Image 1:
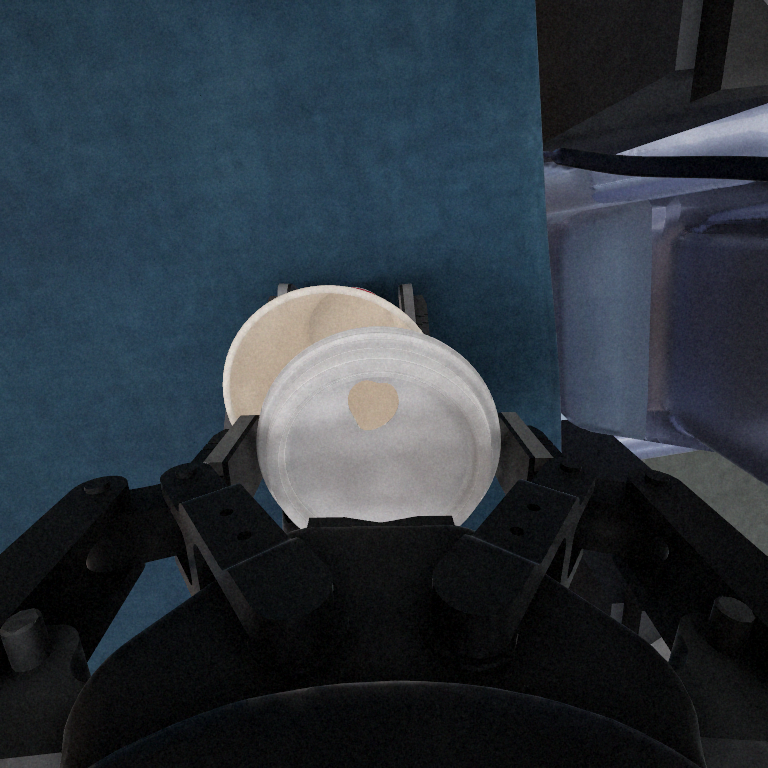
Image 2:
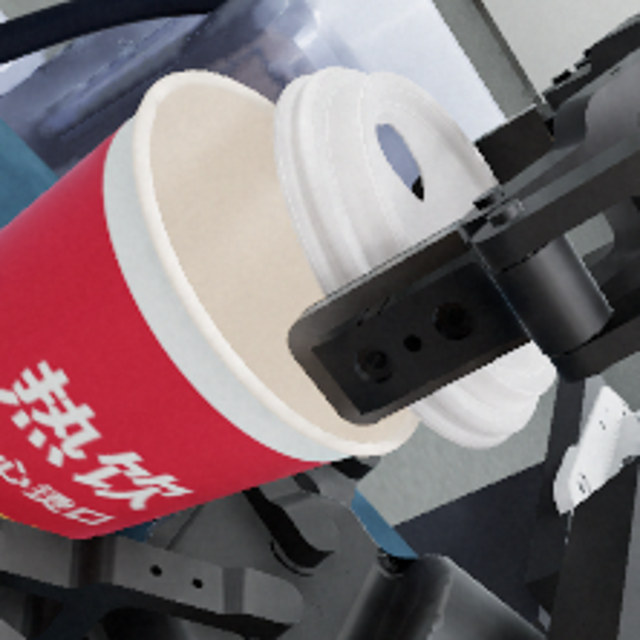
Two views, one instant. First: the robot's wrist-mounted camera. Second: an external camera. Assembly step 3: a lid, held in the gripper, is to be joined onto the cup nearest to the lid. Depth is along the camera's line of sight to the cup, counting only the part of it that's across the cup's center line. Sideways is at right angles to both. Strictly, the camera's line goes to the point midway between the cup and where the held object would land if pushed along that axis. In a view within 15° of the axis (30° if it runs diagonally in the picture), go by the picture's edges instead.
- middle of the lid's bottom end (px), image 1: (379, 444)
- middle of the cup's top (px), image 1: (332, 397)
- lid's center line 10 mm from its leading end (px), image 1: (379, 459)
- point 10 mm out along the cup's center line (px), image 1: (329, 408)
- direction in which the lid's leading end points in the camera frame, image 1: [-0.02, -0.34, 0.94]
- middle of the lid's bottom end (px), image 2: (412, 265)
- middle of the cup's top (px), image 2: (306, 263)
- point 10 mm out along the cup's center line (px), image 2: (348, 240)
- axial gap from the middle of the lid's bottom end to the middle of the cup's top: 11 mm
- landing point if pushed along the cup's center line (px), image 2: (369, 287)
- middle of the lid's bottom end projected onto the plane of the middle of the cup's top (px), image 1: (379, 430)

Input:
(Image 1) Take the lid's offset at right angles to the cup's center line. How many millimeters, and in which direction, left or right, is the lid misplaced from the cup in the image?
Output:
18 mm, right

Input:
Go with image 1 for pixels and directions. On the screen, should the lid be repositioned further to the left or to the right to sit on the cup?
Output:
It should be repositioned further to the left.

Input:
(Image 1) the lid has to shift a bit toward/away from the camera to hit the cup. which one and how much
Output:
toward, 10 mm

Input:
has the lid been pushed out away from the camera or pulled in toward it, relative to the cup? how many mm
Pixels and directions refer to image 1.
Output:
pushed out away from the camera, 10 mm
